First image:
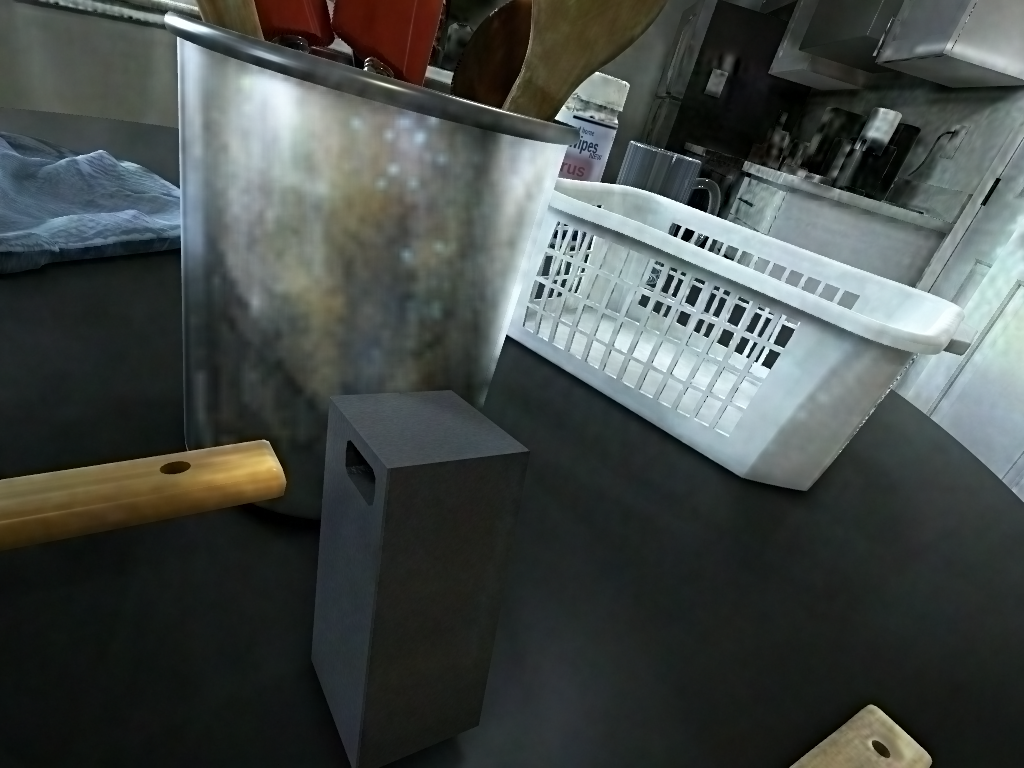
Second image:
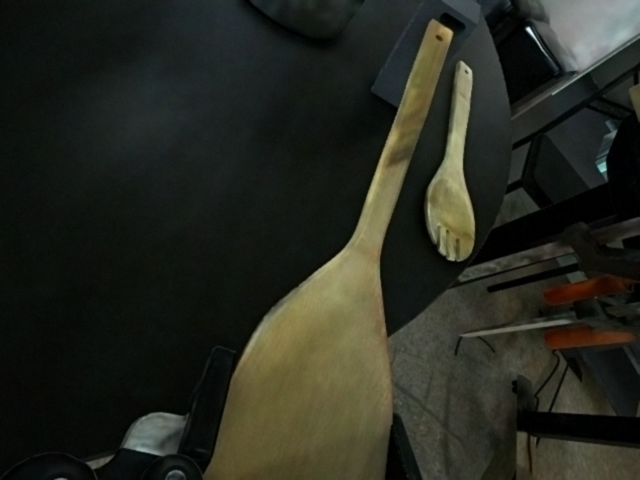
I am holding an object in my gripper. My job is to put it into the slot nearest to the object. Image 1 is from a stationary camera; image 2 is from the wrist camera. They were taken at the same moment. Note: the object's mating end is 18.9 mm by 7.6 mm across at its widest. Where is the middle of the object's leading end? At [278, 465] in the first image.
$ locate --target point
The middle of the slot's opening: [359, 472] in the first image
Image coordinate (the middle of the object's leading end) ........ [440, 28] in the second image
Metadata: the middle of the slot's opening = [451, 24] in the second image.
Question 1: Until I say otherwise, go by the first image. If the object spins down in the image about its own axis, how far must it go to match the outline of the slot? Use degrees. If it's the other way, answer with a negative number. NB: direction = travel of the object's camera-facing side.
+1
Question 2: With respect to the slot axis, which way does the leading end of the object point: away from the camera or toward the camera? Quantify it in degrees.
toward, 2°
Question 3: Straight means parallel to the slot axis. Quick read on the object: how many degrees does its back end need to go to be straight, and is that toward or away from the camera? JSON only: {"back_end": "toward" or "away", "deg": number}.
{"back_end": "toward", "deg": 2}
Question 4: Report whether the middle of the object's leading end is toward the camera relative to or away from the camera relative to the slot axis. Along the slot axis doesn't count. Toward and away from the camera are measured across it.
away
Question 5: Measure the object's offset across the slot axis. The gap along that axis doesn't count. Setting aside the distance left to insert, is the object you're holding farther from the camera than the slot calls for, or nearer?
Farther
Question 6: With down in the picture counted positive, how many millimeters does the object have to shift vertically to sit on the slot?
3.6 mm
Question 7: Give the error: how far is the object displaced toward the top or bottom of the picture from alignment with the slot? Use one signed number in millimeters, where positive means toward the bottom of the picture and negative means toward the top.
-3.6 mm
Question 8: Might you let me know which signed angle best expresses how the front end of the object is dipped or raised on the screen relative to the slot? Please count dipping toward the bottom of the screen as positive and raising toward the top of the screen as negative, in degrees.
-3°
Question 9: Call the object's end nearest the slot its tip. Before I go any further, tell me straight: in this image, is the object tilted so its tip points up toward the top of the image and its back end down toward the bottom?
Yes
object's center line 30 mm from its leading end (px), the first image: [119, 491]
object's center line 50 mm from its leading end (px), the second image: [427, 66]
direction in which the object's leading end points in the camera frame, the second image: [0.34, -0.79, 0.50]
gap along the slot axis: 16.4 mm
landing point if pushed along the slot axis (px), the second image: [443, 19]
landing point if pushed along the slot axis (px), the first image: [349, 458]
